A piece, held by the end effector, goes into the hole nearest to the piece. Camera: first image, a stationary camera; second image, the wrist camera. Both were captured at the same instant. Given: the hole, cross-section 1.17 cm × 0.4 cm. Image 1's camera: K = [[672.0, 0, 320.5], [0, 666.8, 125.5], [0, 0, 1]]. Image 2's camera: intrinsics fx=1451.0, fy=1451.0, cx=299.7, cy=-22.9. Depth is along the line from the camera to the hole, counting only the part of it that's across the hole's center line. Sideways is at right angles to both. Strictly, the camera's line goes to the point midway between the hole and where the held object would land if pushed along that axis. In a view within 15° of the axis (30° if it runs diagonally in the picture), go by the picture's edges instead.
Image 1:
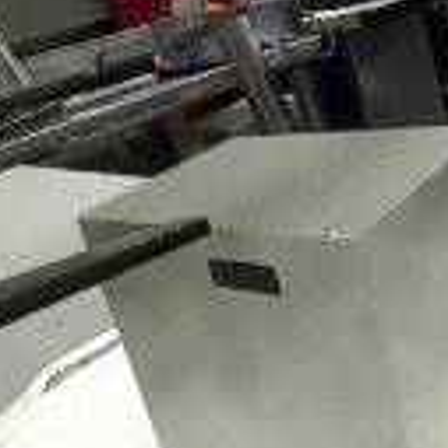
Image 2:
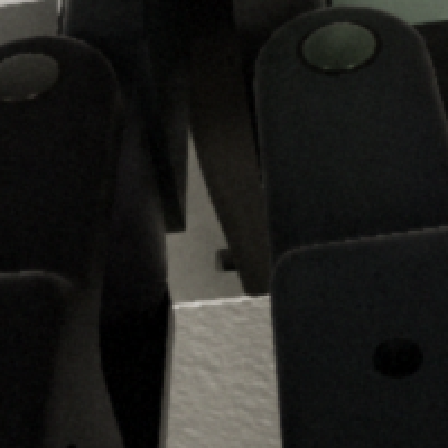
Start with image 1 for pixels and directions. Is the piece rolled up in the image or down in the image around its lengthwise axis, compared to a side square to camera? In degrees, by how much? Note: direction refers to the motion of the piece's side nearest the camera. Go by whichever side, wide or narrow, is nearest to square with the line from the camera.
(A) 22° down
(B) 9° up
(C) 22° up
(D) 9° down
D
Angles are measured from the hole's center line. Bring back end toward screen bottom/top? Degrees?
Toward screen bottom, 8°
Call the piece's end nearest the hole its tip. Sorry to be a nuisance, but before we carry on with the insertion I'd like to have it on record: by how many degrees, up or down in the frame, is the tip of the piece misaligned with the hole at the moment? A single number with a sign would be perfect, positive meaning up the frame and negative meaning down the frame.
-8°
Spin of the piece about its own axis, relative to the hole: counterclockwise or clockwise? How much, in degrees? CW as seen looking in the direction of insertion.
Counterclockwise, 7°
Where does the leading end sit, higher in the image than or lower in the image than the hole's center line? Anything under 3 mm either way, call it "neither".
Higher
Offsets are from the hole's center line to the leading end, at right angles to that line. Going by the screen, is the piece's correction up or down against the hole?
The correction is down on the screen.
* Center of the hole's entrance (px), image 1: (242, 276)
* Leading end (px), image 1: (196, 224)
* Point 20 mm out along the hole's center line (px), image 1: (104, 377)
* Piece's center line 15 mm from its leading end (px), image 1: (81, 269)
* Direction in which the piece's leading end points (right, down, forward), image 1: [0.62, -0.19, 0.76]
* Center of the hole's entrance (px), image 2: (262, 256)
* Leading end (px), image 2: (278, 289)
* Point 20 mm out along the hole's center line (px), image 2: (236, 135)
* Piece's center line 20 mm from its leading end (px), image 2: (254, 184)
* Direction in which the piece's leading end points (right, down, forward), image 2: [0.12, 0.72, 0.69]
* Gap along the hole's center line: 2 mm
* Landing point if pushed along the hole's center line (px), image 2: (281, 303)
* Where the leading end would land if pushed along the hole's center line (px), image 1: (211, 215)
